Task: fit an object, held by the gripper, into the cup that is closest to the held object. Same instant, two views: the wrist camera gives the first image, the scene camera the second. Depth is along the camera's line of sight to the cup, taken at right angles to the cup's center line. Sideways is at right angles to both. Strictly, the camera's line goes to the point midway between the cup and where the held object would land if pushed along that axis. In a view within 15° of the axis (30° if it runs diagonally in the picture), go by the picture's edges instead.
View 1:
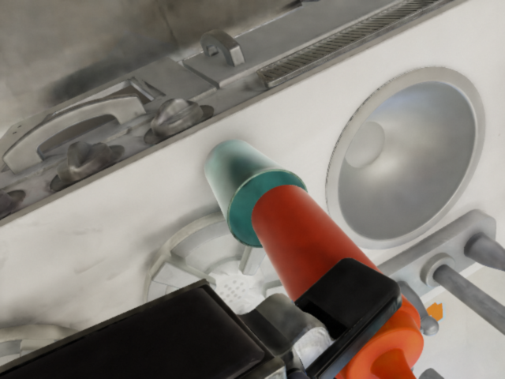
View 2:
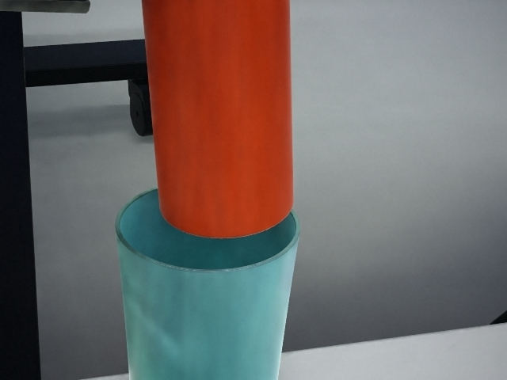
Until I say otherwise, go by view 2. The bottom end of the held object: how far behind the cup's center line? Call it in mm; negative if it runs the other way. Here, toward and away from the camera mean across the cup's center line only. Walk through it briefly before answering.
View 2: leading end at (226, 205), cup at (208, 222)
View 1: leading end at (281, 213), cup at (269, 210)
Let g be the gap along the axis, d the offset away from view 2's camera, and s the offset to the right in view 2
s ≈ 4.6 mm
In view 2 it looks 4.6 mm out along the axis: 0.87 g + 0.5 d = 4.6
In view 1 it looks 5.2 mm out along the axis: 0.6 g - 0.69 d + 0.4 s = 5.2
Solving: g = 5.4 mm, d = -0.2 mm
Final answer: -0.2
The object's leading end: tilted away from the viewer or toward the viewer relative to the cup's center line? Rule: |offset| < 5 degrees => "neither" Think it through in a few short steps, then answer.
If it were straight, the object would be seen about 61° from end-on
It's seen about 60° from end-on
Its back end leans 61 - 60 = 1° toward the viewer, so its leading end points away from the viewer
Final answer: neither
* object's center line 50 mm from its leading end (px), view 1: (325, 274)
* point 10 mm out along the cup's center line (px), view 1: (277, 219)
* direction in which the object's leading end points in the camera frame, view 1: [-0.28, -0.44, 0.85]
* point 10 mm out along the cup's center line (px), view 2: (208, 188)
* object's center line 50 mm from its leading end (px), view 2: (217, 21)
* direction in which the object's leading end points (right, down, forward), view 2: [0.04, 0.87, 0.49]
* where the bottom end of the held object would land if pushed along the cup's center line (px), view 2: (226, 223)
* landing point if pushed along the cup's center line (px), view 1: (277, 208)
